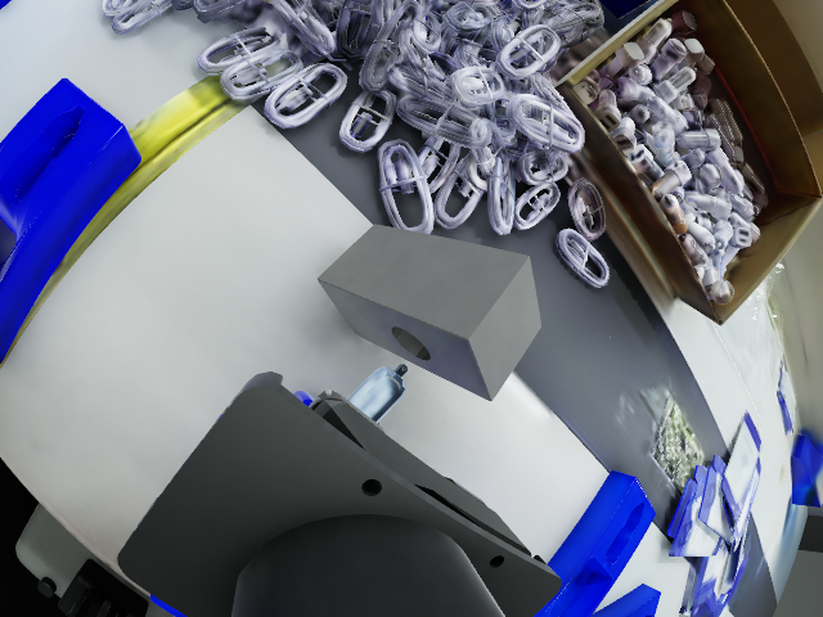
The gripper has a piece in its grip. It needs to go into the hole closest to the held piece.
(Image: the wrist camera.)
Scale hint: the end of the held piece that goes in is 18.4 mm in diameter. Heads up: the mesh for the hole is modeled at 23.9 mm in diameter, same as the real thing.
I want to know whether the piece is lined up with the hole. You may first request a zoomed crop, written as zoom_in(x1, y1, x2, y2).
zoom_in(330, 280, 480, 430)
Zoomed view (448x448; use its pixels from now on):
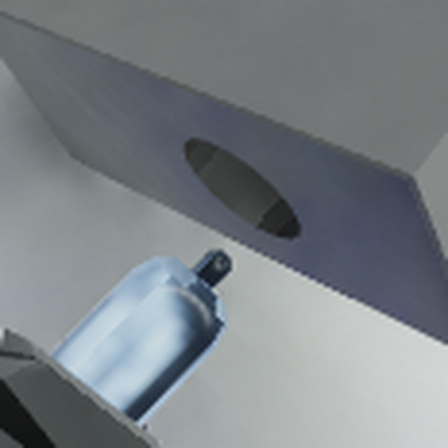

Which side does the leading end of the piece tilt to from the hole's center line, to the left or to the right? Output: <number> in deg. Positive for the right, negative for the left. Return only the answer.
4

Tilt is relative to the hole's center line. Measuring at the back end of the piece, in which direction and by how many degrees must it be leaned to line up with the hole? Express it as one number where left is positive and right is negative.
-4°

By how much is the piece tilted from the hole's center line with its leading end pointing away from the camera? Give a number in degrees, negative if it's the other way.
-13

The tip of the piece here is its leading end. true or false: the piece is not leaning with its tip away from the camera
true
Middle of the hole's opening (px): [241, 190]
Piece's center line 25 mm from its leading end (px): [118, 366]
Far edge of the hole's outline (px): [227, 207]
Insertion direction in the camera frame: [0.61, -0.69, 0.38]
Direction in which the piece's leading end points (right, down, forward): [0.69, -0.71, 0.15]
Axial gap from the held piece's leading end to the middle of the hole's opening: 10.3 mm
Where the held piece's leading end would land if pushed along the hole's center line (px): [265, 207]
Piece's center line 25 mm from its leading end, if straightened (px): [126, 372]
